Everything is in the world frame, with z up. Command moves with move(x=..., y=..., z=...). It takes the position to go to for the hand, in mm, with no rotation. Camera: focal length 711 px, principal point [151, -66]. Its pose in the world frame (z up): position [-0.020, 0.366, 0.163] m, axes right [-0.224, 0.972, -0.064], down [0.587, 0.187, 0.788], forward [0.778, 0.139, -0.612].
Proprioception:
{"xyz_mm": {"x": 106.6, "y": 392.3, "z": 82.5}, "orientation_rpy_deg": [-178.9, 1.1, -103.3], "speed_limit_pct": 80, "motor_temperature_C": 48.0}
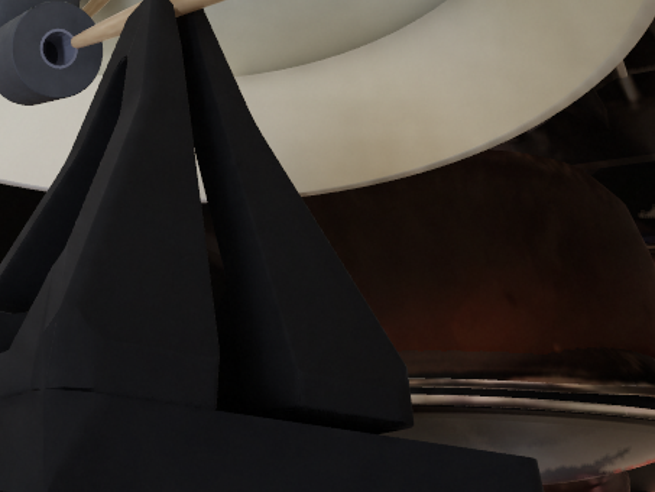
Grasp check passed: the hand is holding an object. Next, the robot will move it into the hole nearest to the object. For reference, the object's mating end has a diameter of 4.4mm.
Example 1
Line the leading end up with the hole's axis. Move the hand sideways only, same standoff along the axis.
move(x=106.5, y=392.0, z=82.5)
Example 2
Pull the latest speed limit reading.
80%
